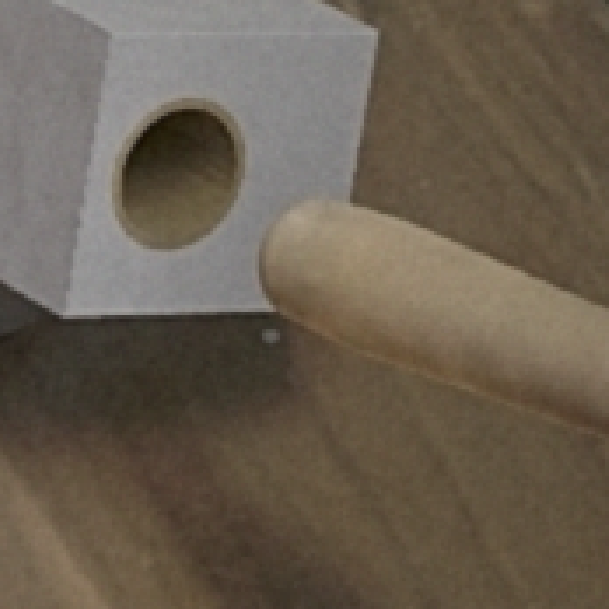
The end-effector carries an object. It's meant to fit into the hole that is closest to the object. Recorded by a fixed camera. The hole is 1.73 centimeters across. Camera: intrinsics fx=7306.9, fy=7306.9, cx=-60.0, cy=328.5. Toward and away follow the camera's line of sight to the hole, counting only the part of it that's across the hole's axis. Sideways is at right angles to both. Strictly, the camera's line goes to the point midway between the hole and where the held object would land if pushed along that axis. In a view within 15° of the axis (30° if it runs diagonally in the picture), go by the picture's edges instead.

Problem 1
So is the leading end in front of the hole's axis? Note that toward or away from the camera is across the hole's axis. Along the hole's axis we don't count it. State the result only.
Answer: yes

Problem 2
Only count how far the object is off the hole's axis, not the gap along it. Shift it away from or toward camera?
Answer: Away

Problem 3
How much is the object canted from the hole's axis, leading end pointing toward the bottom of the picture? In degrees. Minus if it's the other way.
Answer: 5

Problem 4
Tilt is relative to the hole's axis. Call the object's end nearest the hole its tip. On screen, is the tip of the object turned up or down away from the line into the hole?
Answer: down

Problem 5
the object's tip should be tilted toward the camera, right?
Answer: no

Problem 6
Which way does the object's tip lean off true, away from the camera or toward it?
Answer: Toward

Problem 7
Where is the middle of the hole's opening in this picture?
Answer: (179, 174)

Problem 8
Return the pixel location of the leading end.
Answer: (293, 251)

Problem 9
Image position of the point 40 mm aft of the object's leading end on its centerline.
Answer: (517, 340)

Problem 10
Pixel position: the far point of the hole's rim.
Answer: (226, 200)

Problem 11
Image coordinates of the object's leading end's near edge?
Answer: (257, 231)

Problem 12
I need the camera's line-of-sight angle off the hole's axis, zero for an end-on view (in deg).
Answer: 39°

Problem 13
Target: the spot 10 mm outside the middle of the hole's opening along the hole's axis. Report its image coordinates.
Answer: (223, 198)

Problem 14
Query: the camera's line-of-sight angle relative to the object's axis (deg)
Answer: 45°

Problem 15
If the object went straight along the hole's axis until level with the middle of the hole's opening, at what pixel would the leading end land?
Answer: (147, 170)
